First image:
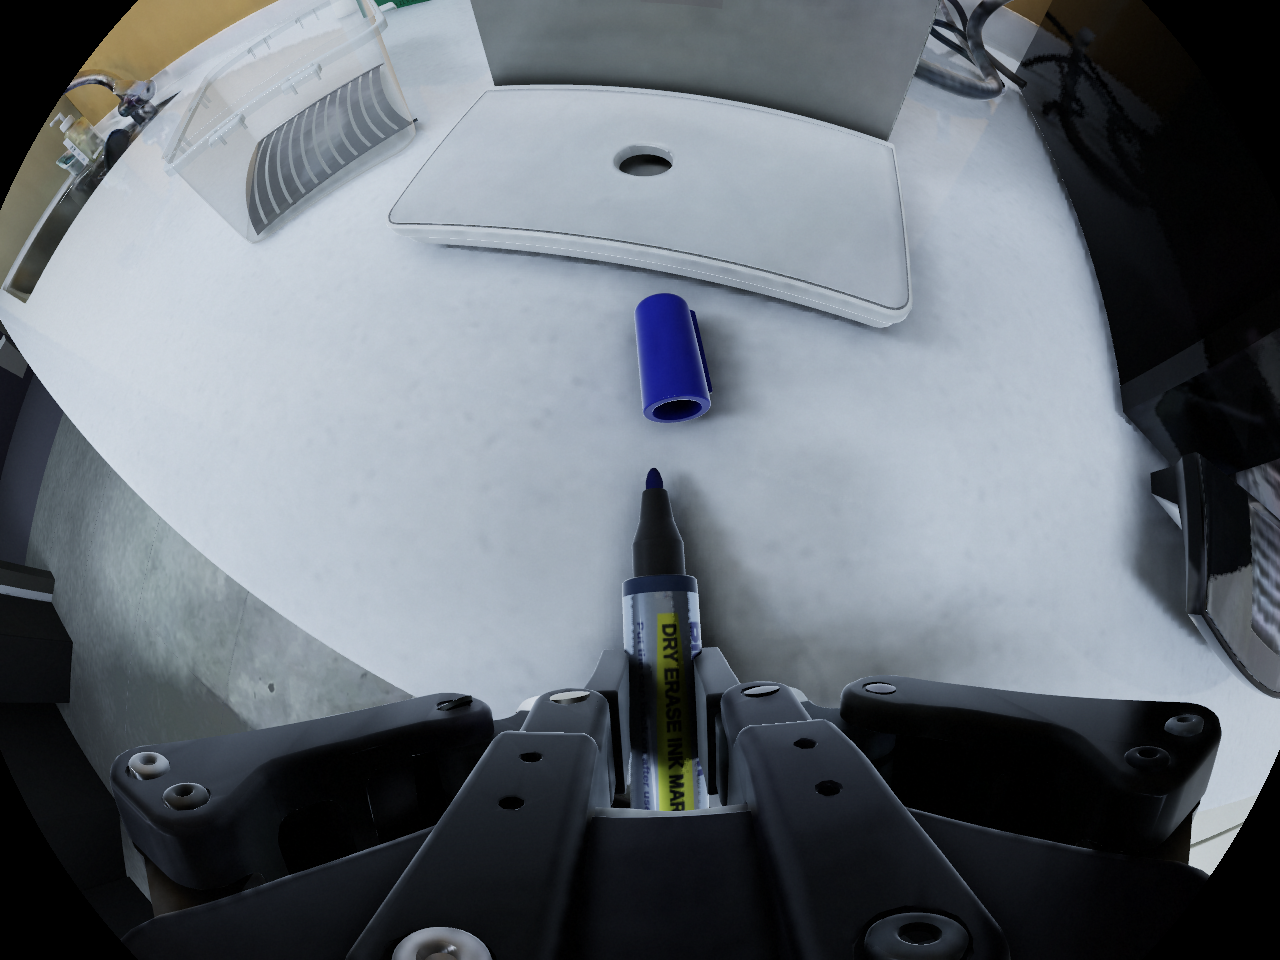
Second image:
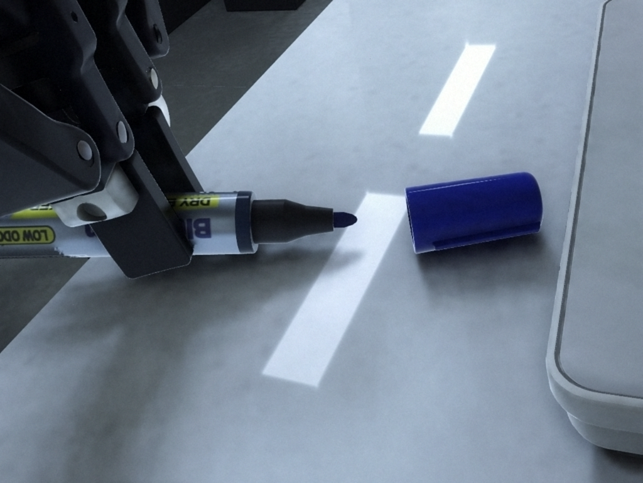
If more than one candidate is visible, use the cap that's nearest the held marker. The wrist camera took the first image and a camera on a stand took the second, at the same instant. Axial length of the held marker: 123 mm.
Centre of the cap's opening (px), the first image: (677, 410)
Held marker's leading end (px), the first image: (653, 468)
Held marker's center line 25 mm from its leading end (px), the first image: (658, 560)
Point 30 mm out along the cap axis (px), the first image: (692, 519)
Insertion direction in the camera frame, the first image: [-0.11, -0.96, 0.26]
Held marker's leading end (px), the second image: (357, 219)
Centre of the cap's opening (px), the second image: (409, 220)
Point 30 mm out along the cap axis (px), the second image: (303, 238)
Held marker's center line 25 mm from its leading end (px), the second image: (272, 221)
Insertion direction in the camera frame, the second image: [0.98, -0.16, -0.09]
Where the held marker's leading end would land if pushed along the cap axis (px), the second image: (407, 211)
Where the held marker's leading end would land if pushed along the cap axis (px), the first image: (647, 417)

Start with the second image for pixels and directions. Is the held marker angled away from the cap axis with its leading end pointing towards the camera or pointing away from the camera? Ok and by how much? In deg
1.2° away

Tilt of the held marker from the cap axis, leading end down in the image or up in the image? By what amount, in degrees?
7.9° down

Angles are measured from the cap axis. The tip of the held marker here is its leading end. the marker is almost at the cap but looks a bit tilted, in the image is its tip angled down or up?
its tip is angled down.

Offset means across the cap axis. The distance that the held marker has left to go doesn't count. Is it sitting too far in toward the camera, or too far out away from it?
Too far out away from it

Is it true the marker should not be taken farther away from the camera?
Yes

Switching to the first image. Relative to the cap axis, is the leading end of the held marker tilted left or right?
Right
